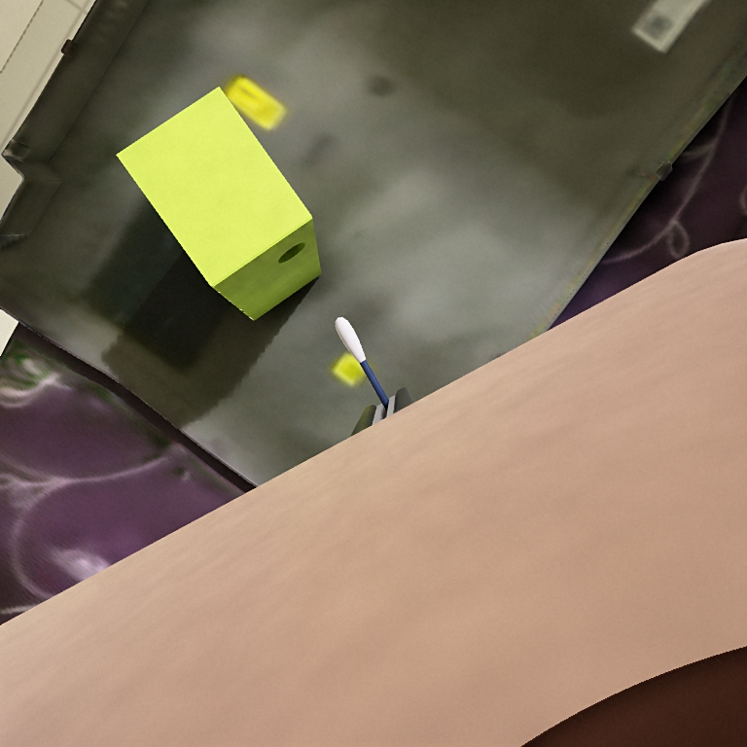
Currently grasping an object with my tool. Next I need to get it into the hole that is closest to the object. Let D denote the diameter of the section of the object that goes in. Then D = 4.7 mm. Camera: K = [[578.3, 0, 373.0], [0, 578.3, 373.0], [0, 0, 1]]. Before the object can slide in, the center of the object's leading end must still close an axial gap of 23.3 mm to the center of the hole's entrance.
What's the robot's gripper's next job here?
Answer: Tilt the object's tail end 6° right and 6° to the near side, pivoting on its leading end. Move the object 2 mm to the near side. Then push it straight in.

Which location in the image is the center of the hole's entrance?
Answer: (291, 252)

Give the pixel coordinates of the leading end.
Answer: (337, 317)

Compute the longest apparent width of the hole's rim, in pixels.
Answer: 34 px

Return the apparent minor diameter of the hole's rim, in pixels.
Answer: 8 px

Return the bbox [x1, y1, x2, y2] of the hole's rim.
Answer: [277, 242, 306, 263]

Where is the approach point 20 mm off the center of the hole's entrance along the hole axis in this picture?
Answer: (331, 307)

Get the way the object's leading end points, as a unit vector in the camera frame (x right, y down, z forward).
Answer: [-0.49, -0.87, -0.11]

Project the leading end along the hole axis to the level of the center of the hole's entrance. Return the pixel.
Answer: (292, 254)

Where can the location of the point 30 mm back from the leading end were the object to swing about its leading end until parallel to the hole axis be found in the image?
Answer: (396, 398)

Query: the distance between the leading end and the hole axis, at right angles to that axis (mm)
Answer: 2 mm
